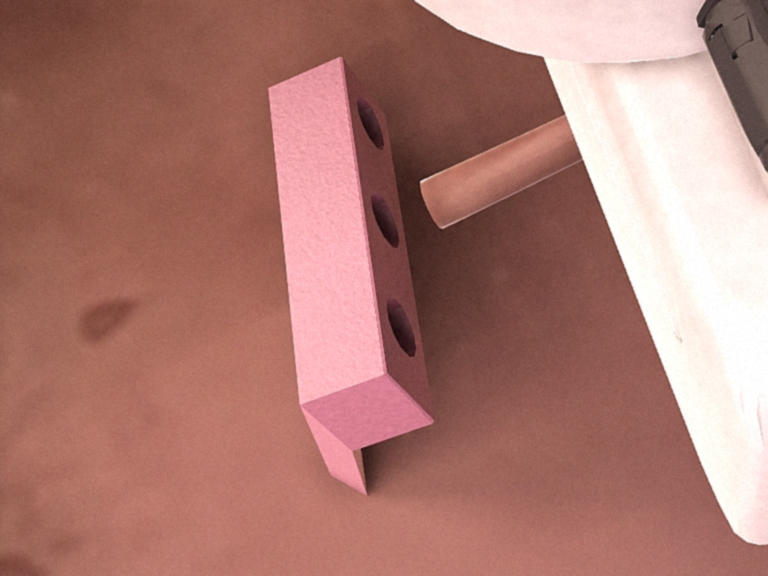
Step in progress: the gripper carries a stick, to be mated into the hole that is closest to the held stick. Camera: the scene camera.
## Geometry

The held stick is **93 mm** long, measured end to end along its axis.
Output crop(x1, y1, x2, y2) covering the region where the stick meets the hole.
crop(340, 70, 620, 350)
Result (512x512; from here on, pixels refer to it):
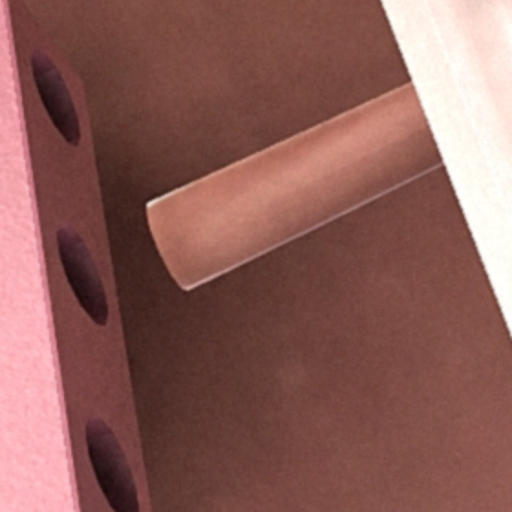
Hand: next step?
Tilt the stick's rear end 2 deg toward the bottom of the picture and 2 deg nearer to the camera, pivoting on its leading end. Shift the stick 0.7 mm toward the top of the picture. Then guide it straight in.
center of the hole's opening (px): (82, 273)
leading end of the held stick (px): (167, 246)
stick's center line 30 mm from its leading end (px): (390, 148)
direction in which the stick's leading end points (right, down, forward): [-0.89, 0.38, 0.25]
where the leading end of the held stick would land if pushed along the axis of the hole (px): (85, 278)
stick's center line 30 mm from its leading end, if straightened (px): (392, 158)
